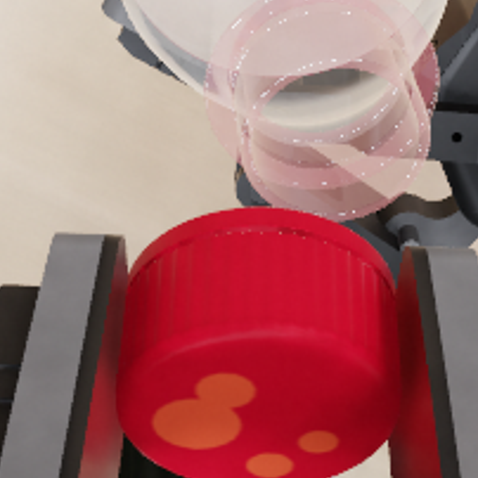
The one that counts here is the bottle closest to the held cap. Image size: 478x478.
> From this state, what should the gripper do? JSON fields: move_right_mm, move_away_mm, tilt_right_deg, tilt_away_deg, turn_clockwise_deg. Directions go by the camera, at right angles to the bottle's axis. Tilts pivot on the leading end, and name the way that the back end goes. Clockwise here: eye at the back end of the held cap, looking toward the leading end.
{"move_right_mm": 12.6, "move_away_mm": -0.4, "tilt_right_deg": 7, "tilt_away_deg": -9, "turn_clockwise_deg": 0}
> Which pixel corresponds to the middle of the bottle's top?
[336, 144]
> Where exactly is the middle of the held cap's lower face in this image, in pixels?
[259, 302]
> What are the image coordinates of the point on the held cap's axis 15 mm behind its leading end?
[259, 416]
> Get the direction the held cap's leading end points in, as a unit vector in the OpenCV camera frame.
[0.01, -0.79, 0.62]
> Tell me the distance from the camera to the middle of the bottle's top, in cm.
14.0 cm
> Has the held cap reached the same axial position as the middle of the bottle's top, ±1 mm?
No
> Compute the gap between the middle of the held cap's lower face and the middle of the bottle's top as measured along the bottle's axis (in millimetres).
27.6 mm
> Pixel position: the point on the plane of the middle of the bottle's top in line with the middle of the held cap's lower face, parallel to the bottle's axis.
[241, 167]
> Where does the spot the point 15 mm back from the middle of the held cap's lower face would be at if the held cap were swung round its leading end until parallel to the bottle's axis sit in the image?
[273, 398]
